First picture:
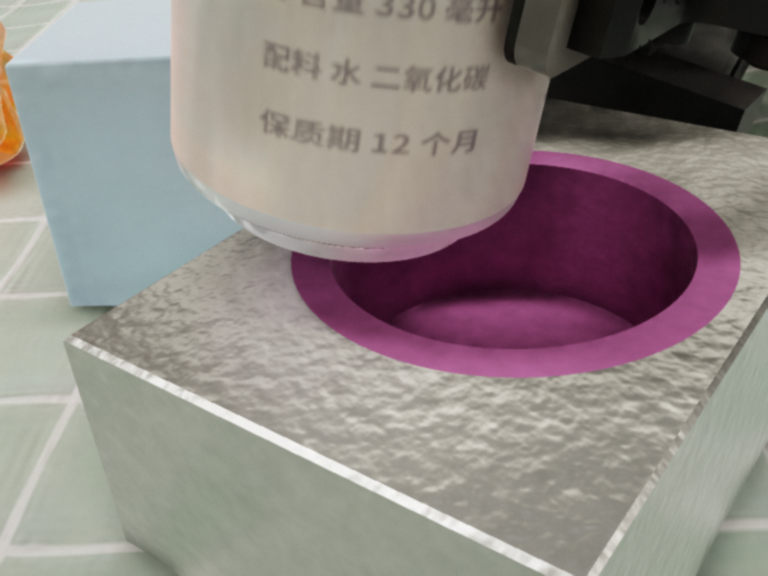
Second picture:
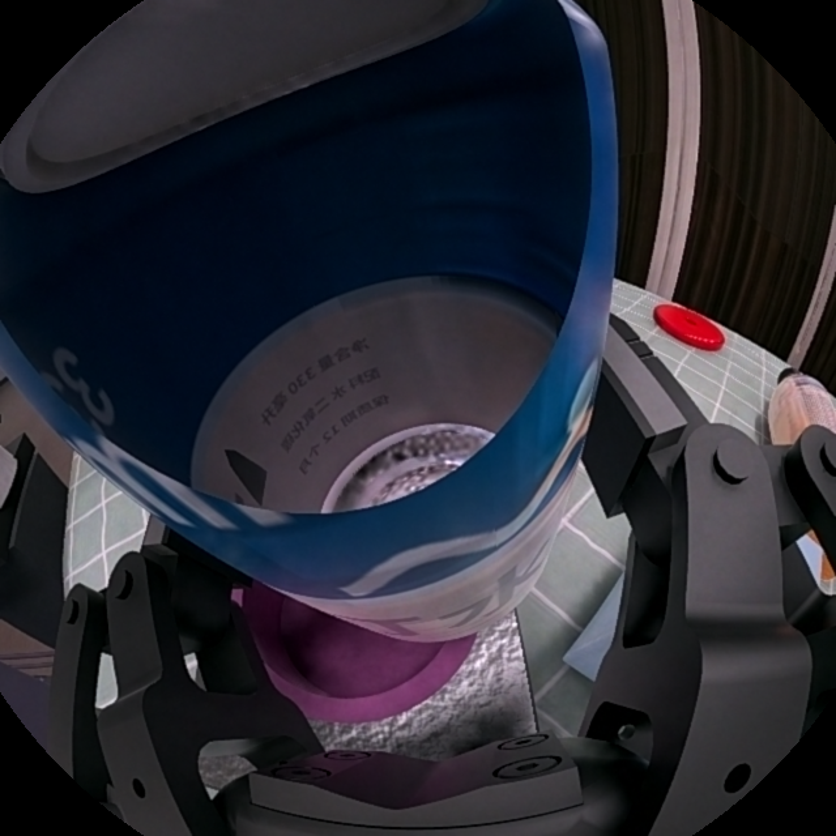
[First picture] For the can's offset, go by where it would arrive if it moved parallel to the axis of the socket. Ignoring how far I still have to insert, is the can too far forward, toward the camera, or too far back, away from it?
It's too far back.

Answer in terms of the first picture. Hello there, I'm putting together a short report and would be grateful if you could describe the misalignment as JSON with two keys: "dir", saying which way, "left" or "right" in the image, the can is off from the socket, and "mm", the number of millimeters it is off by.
{"dir": "left", "mm": 30}

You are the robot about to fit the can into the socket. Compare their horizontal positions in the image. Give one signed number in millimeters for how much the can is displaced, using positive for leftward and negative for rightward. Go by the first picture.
+30 mm

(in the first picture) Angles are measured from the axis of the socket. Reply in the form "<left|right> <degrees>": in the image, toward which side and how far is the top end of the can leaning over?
right 11
